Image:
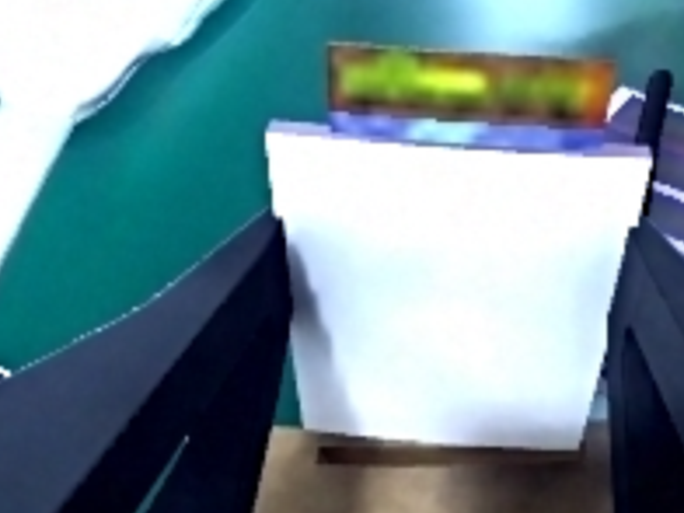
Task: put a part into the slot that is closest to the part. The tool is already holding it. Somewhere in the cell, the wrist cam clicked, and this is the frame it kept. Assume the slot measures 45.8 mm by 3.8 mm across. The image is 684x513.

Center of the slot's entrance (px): (447, 456)
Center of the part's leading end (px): (440, 437)
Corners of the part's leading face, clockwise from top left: (306, 416), (577, 437), (577, 450), (303, 429)
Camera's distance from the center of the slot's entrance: 15.5 cm
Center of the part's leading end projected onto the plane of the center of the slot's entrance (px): (447, 454)
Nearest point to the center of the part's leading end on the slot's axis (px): (441, 439)
